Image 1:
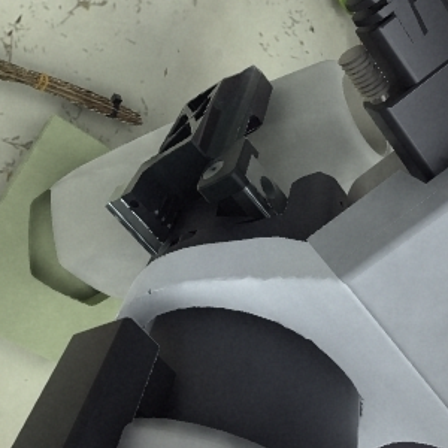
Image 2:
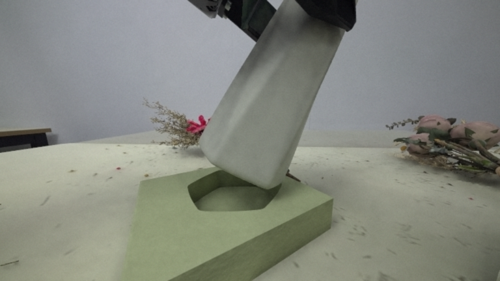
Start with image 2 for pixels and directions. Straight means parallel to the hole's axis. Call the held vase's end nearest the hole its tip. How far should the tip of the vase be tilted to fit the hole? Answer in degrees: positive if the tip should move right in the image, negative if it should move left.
+27°
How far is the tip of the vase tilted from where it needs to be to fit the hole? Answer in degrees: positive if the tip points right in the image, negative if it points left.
-27°
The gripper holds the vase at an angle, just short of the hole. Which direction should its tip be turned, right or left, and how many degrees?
Right, 27 degrees
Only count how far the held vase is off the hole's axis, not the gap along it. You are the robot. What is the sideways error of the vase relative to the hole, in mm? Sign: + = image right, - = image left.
+4.9 mm
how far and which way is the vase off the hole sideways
4.9 mm right
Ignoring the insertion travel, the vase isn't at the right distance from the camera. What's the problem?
It's too far from the camera.
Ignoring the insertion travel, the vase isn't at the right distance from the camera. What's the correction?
Bring it closer to the camera.
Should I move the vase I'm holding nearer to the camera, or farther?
I should move it nearer.
